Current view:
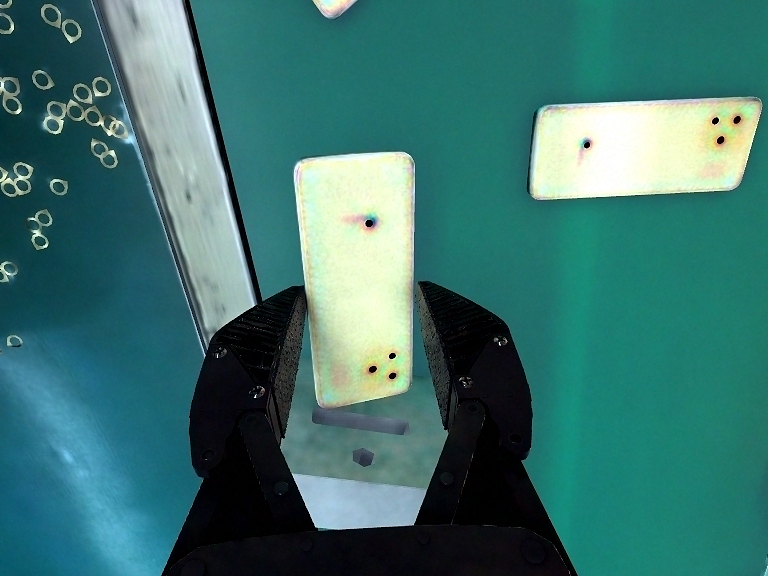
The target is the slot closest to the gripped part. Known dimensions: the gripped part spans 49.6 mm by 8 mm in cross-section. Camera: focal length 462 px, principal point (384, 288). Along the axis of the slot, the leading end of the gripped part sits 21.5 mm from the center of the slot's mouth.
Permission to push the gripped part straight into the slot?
No. Tilt the gripped part's tail end 14 deg right and 5 deg away from the camera, pivoting on its leading end. Twist it 13 deg clockwise, as seen from its tail end. Shift the gripped part 7.5 mm away from the camera. Then push it straight in.

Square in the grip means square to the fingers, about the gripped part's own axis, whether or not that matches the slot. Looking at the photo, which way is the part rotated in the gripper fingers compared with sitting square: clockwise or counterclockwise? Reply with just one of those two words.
counterclockwise

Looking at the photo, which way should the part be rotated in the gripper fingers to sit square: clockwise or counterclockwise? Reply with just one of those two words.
clockwise

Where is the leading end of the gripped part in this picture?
(365, 397)

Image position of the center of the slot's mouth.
(361, 421)

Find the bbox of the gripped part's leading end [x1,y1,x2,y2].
[320, 384, 409, 411]

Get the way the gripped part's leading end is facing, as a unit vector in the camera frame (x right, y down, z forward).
[0.02, 0.90, 0.44]

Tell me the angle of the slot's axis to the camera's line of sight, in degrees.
51 deg

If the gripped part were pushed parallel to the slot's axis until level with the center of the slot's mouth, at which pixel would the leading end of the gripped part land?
(356, 429)

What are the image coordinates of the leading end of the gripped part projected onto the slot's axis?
(370, 390)
